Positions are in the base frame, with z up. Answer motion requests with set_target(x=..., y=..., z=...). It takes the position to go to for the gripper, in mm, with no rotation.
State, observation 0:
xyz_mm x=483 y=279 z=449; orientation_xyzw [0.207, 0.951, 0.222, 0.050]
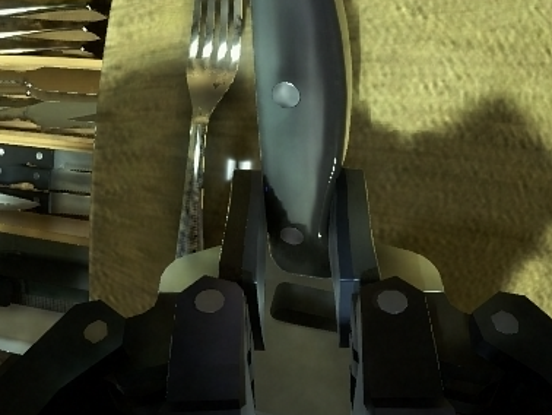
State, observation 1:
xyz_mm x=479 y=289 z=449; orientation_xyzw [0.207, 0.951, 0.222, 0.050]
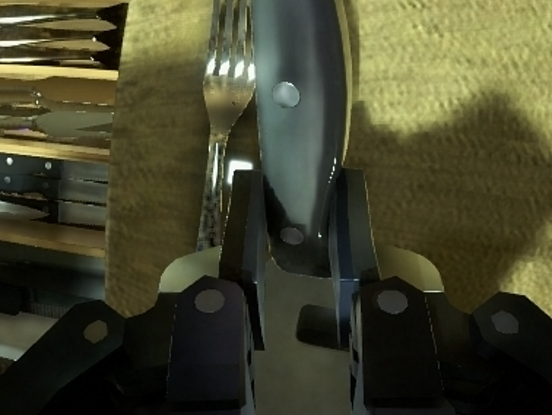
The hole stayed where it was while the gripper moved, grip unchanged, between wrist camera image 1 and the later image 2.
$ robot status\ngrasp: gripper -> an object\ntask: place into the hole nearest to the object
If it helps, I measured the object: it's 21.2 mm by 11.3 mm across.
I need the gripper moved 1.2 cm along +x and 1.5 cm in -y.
set_target(x=491, y=274, z=449)

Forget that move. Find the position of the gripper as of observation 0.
x=483 y=279 z=449

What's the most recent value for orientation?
[0.207, 0.951, 0.222, 0.050]
